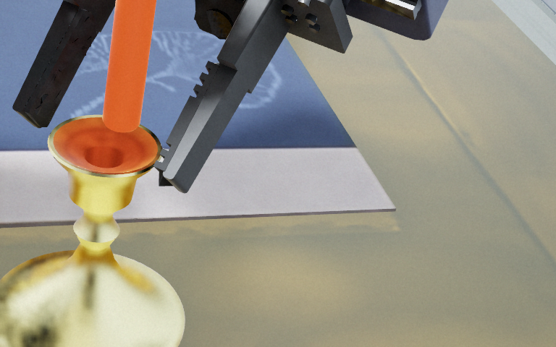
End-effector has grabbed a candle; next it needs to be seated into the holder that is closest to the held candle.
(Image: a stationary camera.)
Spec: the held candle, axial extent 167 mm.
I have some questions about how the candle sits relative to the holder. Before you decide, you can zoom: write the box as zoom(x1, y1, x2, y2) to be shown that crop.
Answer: zoom(50, 0, 280, 230)
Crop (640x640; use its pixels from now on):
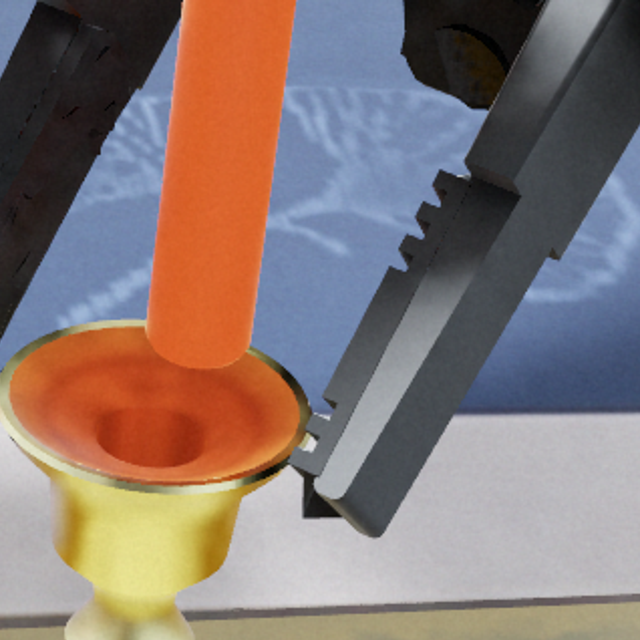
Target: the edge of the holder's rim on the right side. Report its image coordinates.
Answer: (294, 415)
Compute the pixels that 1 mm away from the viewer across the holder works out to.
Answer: 4.8
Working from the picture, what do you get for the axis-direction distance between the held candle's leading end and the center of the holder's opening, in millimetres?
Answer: 6.2
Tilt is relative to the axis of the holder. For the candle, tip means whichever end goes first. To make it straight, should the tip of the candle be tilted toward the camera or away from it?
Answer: The tip should be tilted 3° toward the camera.
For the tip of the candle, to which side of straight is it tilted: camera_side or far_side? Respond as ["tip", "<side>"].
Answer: ["tip", "far_side"]
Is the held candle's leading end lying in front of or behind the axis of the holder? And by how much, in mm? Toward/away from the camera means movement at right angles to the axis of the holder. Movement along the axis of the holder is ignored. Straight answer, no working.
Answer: 3.0 mm behind
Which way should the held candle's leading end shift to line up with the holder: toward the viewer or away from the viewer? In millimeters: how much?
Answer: 3.0 mm toward
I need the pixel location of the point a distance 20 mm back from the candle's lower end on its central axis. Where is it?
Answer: (216, 188)
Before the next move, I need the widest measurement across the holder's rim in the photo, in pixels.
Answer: 281
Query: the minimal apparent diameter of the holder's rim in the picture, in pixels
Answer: 146
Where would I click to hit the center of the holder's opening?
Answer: (155, 399)
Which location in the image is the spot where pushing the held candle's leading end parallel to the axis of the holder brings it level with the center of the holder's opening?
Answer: (191, 389)
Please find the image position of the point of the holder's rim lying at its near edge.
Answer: (146, 475)
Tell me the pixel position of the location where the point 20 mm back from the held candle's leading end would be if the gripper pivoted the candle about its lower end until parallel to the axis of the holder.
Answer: (215, 182)
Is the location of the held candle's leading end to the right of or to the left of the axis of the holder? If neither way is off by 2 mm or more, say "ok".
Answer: right
